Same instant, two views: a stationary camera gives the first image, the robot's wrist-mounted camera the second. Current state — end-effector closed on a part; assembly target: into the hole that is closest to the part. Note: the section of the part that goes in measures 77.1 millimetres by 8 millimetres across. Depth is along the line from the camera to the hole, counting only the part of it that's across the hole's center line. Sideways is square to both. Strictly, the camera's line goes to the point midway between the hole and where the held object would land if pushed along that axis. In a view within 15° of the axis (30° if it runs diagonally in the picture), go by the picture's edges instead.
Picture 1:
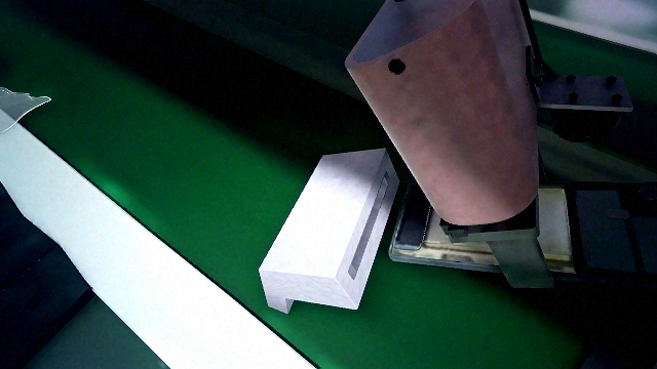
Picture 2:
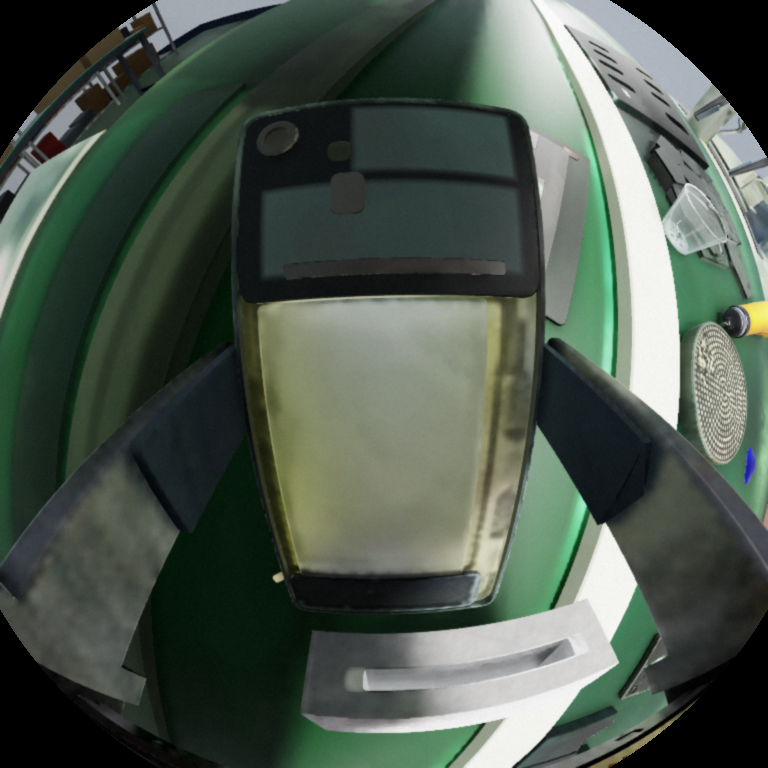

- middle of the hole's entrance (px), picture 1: (371, 219)
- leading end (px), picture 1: (399, 218)
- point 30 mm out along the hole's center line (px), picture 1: (414, 220)
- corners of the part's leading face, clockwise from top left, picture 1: (407, 181), (409, 188), (389, 260), (386, 254)
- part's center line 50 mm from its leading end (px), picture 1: (467, 221)
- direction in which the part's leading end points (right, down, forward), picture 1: [-0.88, -0.01, 0.47]
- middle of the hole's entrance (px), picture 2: (476, 671)
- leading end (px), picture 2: (394, 607)
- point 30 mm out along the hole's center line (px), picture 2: (499, 641)
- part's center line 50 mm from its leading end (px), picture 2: (393, 511)
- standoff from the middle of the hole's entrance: 3.6 mm
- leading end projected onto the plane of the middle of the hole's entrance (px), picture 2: (394, 611)
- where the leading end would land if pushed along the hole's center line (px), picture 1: (394, 218)

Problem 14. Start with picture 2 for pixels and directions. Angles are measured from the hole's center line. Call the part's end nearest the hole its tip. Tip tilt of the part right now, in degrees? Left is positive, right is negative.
-3°

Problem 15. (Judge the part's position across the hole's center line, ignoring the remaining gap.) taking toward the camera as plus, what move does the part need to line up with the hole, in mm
+18.2 mm

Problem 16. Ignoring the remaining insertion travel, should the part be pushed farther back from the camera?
No.

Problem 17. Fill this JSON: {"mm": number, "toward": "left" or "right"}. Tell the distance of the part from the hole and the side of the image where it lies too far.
{"mm": 36.5, "toward": "left"}

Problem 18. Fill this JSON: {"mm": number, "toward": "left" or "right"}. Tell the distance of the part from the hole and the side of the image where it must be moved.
{"mm": 36.5, "toward": "right"}

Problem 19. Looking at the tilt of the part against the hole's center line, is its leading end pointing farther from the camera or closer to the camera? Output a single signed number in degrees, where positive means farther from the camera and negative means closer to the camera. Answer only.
-5

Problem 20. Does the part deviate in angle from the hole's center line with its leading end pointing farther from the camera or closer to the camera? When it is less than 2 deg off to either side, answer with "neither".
closer

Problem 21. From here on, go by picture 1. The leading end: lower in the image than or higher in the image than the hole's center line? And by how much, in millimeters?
higher, 1.4 mm

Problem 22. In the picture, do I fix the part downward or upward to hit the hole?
Fix it downward in the picture.
